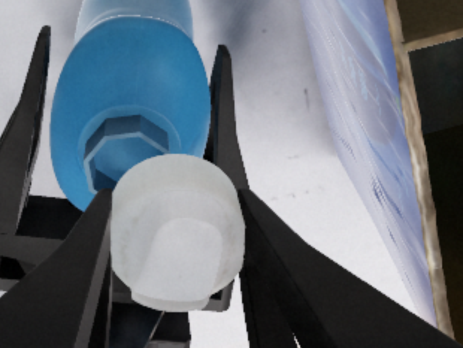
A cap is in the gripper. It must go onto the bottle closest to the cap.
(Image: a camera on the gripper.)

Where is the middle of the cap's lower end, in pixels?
(174, 208)

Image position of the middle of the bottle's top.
(128, 171)

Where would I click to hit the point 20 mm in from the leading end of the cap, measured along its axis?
(179, 266)

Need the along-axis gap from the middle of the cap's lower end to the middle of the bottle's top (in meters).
0.0268 m

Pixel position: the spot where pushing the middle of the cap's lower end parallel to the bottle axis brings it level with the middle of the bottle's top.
(169, 151)

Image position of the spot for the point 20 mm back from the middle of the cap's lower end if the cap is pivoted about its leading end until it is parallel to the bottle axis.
(178, 265)

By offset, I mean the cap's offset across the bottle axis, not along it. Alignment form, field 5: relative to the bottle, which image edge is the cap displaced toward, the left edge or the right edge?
Right edge

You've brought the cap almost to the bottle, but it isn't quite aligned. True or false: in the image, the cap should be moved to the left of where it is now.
True

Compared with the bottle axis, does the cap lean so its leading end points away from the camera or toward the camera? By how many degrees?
toward, 1 degree

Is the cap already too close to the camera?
Yes

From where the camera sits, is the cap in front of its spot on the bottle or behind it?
in front
